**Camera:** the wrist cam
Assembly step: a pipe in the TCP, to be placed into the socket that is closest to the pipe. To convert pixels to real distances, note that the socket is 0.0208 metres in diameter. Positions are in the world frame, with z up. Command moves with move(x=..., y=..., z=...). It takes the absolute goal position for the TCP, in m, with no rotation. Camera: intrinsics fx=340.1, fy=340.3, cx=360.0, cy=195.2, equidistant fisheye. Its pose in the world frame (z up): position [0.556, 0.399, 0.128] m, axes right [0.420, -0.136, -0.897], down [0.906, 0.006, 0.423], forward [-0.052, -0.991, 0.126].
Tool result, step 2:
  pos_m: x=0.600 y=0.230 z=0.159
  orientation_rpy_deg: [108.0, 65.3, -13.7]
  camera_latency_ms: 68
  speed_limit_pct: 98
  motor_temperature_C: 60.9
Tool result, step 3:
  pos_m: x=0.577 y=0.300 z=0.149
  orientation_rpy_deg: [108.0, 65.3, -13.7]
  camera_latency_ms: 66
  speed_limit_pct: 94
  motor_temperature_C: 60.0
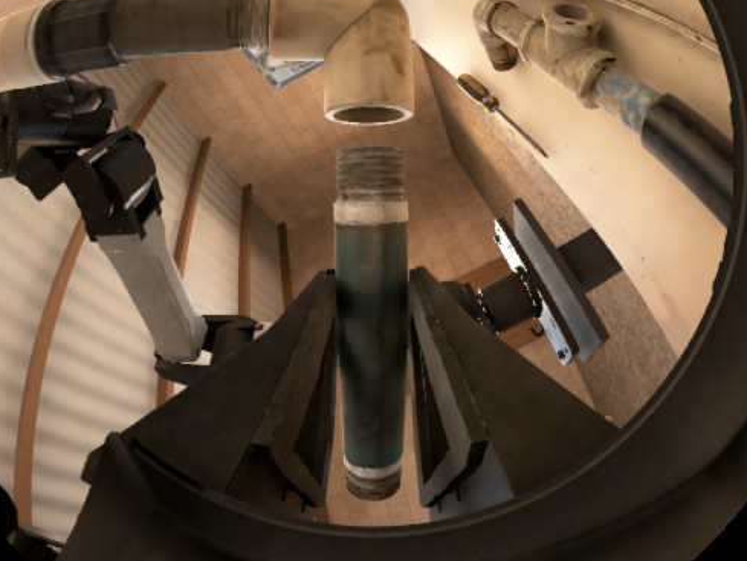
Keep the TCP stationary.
move(x=0.577, y=0.300, z=0.149)
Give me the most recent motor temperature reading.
60.0 C
